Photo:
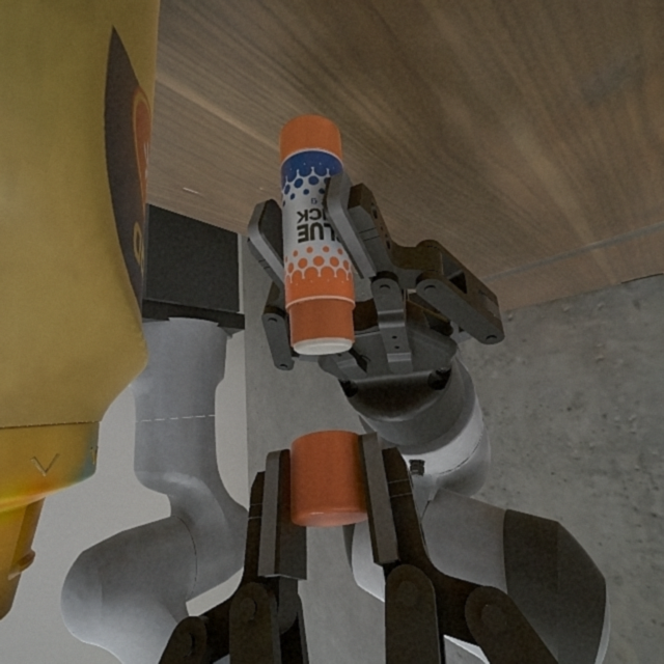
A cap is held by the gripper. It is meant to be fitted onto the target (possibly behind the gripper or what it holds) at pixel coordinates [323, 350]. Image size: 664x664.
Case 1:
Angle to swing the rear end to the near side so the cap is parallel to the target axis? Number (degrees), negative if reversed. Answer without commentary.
-25
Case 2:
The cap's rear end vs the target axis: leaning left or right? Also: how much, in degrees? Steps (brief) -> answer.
Leading end at (327, 444)
20 mm back along its center line: (332, 504)
If it were straight, that would be at (332, 503)
The difference has a component of 0.0 px right
At about 2.92 px/mm, that's 0.0 / 2.92 = 0.0 mm
Its rear end leans asin(0.0 / 20) = 0° that way
Answer: 0°
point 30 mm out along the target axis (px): (329, 430)
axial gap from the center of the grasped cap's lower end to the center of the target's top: 35.0 mm
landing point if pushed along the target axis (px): (321, 350)
